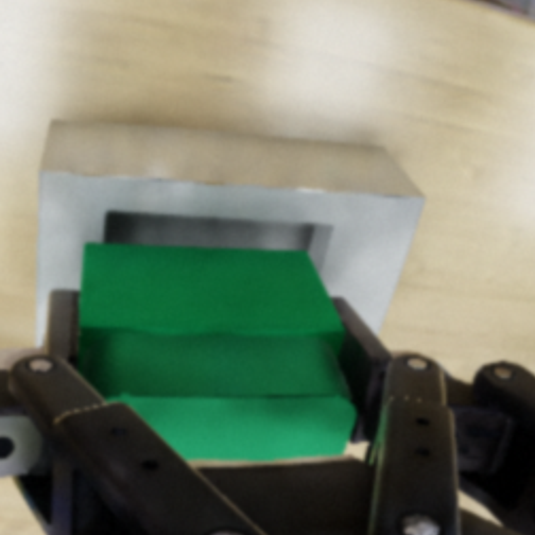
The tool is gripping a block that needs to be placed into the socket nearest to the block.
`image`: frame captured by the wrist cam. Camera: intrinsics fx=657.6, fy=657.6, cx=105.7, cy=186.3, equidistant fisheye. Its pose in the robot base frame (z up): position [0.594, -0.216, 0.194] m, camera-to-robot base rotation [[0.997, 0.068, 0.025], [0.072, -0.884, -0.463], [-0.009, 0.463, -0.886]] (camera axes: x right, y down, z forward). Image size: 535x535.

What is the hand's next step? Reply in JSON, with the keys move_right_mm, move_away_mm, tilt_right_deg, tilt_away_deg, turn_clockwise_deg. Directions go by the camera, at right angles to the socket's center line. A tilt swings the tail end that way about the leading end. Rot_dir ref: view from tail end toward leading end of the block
{"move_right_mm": 7.6, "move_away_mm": -2.3, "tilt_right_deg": -1, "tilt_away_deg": 3, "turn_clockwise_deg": 1}
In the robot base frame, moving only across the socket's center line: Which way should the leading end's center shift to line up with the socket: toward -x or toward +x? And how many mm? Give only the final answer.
+x, 6.5 mm
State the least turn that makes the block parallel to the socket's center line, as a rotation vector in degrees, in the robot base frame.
[3, 0, 0]
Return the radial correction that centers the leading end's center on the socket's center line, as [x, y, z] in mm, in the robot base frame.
[6.5, 4.5, 0.0]
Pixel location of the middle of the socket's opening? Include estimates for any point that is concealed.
x=214, y=268
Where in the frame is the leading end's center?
x=192, y=294
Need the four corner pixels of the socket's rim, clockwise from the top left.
x=105, y=210, x=334, y=224, x=307, y=317, x=97, y=308
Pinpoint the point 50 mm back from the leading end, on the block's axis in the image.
x=215, y=417
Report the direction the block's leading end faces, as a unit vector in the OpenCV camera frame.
[0.01, -0.42, 0.91]
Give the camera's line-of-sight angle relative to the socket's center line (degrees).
36°
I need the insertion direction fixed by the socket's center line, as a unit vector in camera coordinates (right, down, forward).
[0.01, -0.46, 0.89]
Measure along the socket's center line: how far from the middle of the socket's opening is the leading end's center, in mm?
6.9 mm
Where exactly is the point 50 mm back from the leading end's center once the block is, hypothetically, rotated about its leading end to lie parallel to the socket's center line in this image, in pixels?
x=213, y=425
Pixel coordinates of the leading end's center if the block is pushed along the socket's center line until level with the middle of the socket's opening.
x=190, y=279
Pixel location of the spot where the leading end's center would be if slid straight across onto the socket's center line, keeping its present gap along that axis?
x=217, y=282
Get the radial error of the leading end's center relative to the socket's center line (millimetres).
7.9 mm
